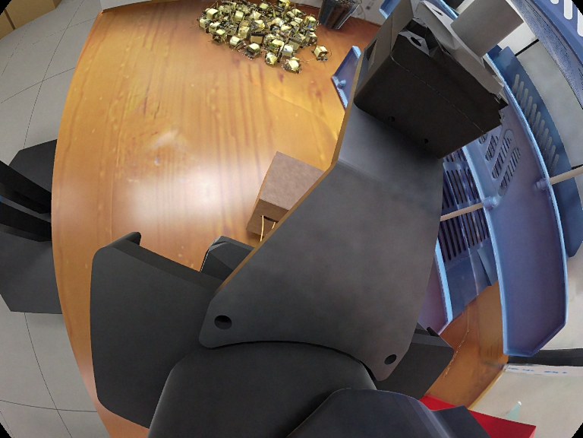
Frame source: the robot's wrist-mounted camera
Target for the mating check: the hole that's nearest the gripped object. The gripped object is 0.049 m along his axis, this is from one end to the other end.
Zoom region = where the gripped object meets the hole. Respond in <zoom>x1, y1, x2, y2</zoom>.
<zoom>230, 190, 330, 290</zoom>
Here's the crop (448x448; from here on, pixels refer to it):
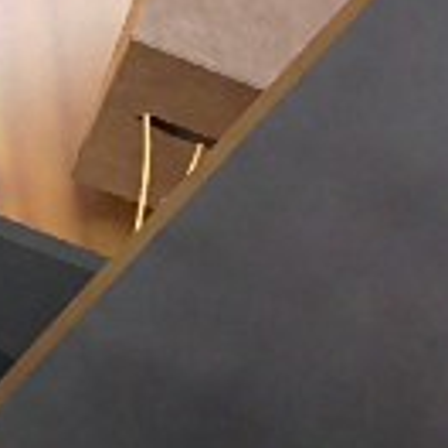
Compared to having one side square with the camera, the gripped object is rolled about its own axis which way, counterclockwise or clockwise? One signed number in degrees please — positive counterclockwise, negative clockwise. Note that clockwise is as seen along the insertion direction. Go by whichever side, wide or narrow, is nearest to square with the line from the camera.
-23
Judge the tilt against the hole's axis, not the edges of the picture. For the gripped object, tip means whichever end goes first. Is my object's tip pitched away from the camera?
Yes.
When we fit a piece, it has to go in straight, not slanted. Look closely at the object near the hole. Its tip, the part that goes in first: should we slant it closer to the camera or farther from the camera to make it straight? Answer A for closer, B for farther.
A
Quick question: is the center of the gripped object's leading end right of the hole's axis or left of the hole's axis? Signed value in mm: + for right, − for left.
0.0
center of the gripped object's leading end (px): (206, 147)
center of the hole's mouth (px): (207, 143)
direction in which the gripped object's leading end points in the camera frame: [0.17, -0.78, 0.60]
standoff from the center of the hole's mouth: 1.1 mm
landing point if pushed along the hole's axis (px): (208, 141)
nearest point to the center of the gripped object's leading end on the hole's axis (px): (206, 148)
